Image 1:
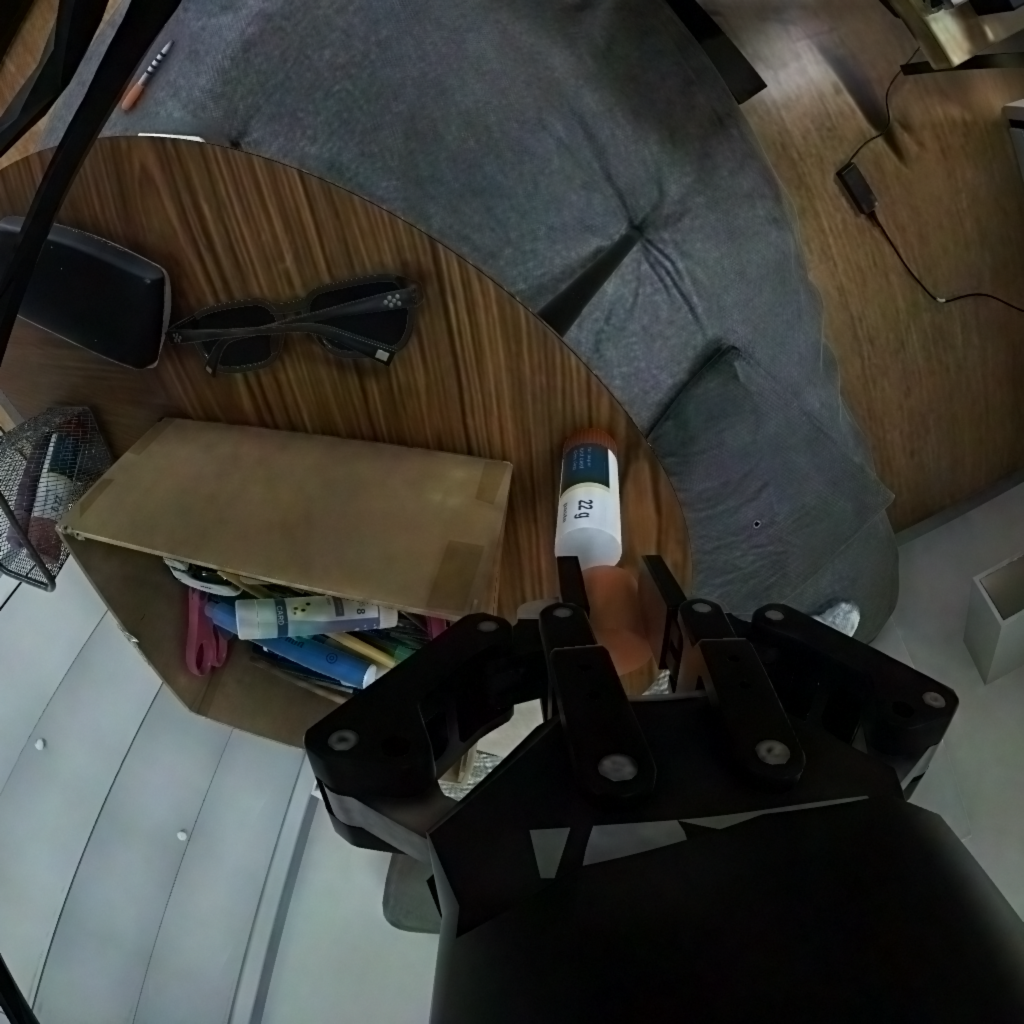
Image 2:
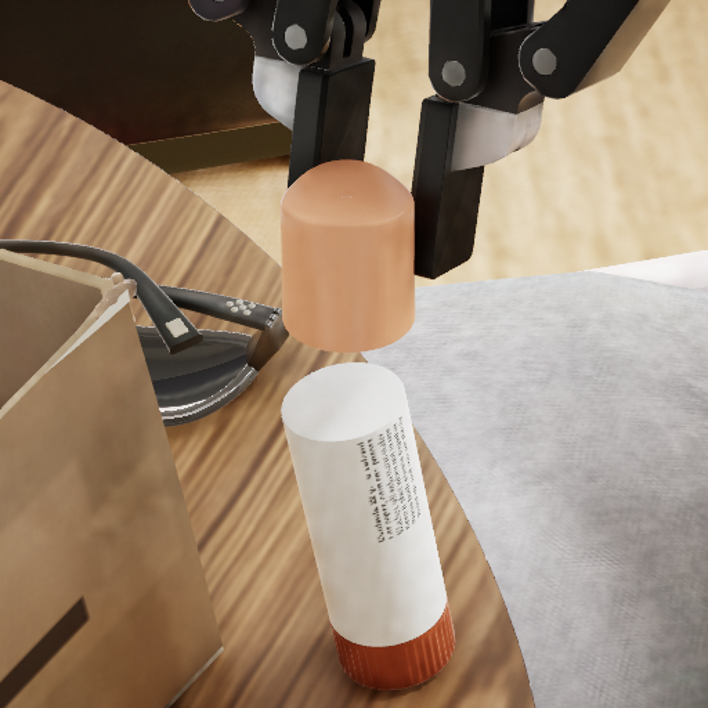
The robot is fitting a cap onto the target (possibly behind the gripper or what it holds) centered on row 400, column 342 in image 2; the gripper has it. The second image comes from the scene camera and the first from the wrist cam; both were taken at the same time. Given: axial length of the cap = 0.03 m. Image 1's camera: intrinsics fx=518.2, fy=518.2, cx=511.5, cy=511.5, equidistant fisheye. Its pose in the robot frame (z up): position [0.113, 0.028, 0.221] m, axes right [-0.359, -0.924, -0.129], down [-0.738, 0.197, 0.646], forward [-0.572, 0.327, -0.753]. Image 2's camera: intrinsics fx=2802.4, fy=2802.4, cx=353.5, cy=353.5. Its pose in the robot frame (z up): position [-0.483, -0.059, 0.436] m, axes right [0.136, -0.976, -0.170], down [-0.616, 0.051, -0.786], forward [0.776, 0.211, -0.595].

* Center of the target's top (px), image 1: (587, 552)
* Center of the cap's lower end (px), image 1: (600, 593)
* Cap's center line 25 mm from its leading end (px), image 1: (609, 645)
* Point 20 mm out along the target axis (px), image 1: (586, 590)
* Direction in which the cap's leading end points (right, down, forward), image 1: [0.02, -0.55, 0.83]
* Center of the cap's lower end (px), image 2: (348, 316)
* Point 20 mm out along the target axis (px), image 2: (326, 326)
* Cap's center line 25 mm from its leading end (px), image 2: (347, 213)
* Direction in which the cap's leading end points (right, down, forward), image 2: [0.01, 0.83, 0.56]
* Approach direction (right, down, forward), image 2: [0.17, 0.79, 0.59]
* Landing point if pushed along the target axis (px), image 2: (367, 400)
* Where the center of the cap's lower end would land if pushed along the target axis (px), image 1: (601, 550)

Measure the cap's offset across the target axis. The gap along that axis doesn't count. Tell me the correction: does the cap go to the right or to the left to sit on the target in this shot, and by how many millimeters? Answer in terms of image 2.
To the left, 5.1 millimeters

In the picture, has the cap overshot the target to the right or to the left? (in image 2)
It has overshot to the right.

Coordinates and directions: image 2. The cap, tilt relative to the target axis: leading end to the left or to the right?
Left

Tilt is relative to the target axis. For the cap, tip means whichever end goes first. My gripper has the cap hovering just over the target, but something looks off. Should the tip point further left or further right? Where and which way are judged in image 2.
Further right.

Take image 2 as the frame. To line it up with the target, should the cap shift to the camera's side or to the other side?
the other side

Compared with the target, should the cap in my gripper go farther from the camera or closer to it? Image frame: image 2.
It should go farther from the camera.

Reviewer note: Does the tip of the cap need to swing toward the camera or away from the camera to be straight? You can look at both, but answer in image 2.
The tip needs to swing 2° away from the camera.

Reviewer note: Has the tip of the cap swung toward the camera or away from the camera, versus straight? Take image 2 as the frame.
The tip has swung 2° toward the camera.
